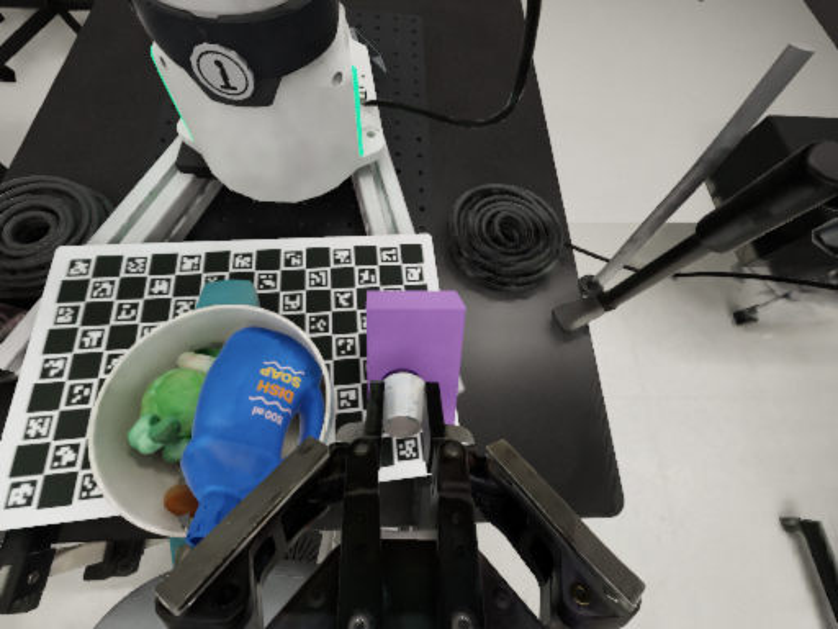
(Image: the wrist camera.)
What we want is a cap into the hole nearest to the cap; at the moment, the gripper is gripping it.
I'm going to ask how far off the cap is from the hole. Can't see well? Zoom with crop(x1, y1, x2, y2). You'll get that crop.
crop(310, 270, 500, 460)
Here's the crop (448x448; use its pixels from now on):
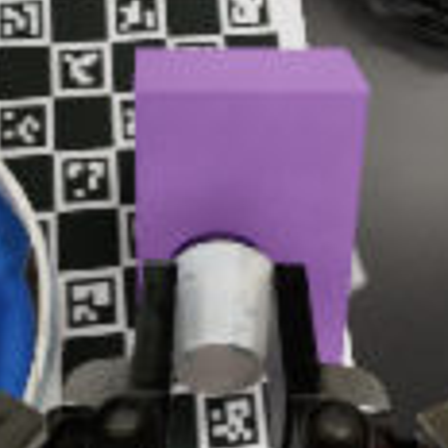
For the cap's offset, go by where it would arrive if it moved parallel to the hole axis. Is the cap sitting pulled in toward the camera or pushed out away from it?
Pulled in toward the camera, 15 mm.
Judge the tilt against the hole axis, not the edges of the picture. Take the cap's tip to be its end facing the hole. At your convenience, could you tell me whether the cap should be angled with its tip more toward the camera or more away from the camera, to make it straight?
Away
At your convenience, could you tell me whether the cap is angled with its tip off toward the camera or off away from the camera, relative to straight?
Toward
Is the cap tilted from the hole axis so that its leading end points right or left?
right
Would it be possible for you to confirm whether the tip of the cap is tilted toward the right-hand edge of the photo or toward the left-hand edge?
It is tilted toward the right-hand edge.
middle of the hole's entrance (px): (217, 278)
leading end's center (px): (221, 277)
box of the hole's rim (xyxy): [163, 231, 270, 322]
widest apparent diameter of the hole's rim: 107 px
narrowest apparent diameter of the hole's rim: 90 px
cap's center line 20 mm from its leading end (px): (219, 354)
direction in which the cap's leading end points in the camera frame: [-0.02, -0.63, 0.78]
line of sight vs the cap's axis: 50.3°
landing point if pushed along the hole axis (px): (215, 226)
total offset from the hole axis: 15 mm
